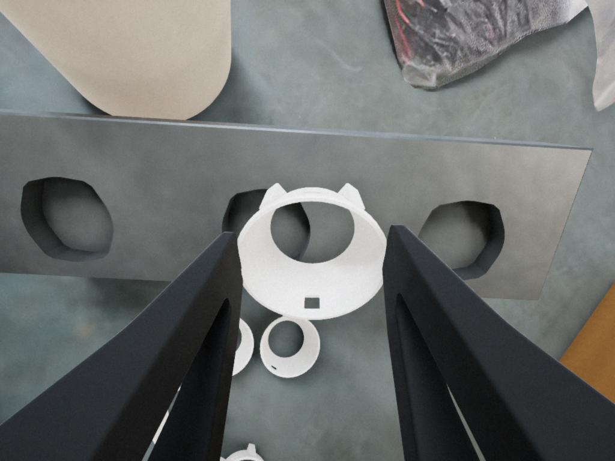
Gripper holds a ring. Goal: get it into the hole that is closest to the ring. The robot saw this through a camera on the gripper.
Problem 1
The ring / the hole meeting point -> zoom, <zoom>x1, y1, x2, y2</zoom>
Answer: <zoom>100, 0, 430, 330</zoom>
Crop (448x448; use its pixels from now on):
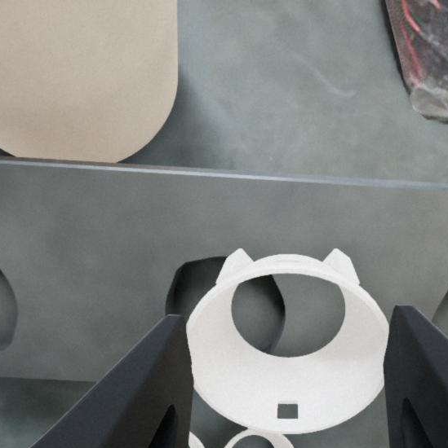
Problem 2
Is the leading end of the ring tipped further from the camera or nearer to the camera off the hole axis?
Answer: Nearer
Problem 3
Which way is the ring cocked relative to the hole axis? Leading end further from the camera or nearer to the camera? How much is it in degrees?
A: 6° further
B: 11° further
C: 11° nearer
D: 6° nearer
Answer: C
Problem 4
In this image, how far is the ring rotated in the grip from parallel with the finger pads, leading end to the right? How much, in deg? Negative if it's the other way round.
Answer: 0
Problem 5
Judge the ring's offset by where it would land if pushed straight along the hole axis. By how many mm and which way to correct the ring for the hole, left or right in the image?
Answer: 15.3 mm left
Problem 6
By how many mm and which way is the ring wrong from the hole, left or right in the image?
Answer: 15.3 mm right
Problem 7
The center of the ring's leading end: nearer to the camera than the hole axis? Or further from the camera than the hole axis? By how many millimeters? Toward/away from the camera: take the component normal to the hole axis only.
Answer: 15.2 mm nearer
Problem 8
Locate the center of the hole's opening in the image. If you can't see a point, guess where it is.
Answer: (225, 315)
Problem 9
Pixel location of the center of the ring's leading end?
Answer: (288, 312)
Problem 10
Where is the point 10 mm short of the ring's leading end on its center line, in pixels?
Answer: (287, 338)
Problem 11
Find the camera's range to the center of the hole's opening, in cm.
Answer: 12.7 cm
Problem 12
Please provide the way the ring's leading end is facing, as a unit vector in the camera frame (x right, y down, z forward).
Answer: [0.02, -0.52, 0.85]
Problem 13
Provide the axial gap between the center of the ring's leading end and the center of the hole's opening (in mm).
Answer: 29.6
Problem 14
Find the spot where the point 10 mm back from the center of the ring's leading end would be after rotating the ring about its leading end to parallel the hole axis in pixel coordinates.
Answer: (288, 329)
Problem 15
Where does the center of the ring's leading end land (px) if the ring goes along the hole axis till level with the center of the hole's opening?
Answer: (286, 276)
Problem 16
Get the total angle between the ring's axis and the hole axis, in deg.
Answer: 11
